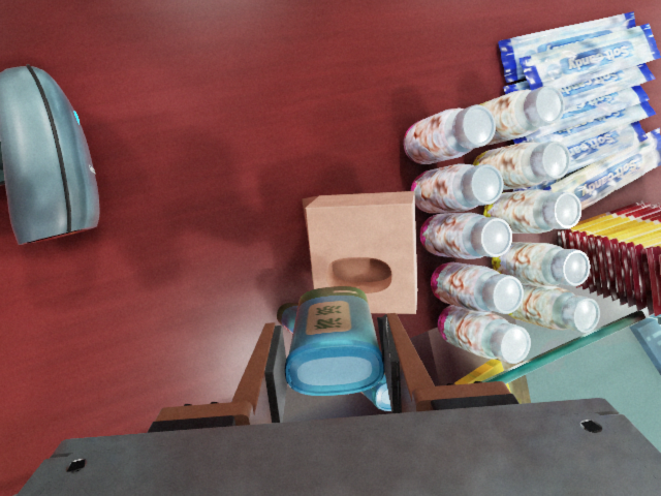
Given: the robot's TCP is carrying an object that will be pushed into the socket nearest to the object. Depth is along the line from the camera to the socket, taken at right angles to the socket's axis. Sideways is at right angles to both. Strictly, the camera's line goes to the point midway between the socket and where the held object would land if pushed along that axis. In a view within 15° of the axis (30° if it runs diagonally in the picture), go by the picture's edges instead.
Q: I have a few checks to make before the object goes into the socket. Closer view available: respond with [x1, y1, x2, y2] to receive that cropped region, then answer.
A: [240, 220, 430, 410]
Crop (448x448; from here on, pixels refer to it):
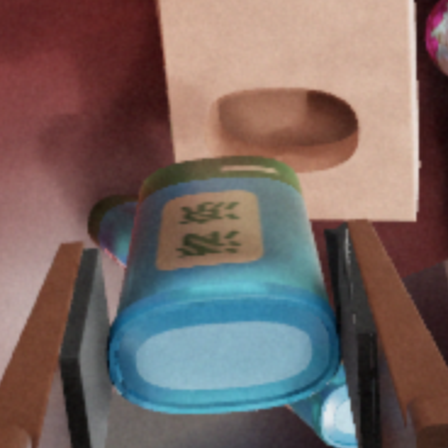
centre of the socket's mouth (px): (279, 131)
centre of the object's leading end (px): (220, 198)
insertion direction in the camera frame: [0.20, -0.30, 0.93]
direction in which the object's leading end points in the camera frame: [0.00, -0.23, 0.97]
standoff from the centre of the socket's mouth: 37.8 mm
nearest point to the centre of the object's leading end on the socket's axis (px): (257, 187)
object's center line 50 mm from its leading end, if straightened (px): (170, 304)
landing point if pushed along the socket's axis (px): (247, 141)
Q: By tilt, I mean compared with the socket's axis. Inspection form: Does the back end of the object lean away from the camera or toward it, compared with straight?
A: The back end leans 8.6° toward the camera.
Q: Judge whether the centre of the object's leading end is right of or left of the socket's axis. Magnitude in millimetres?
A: left, 6.9 mm
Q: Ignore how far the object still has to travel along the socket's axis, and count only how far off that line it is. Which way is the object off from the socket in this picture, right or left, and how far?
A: Left, 6.9 mm
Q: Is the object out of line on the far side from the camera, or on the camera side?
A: On the far side from the camera, 6.6 mm.
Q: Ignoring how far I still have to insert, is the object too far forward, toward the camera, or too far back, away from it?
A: It's too far back.
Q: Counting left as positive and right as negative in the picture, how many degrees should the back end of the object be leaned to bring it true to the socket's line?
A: 9.2°
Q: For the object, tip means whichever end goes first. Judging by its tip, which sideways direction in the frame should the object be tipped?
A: Right
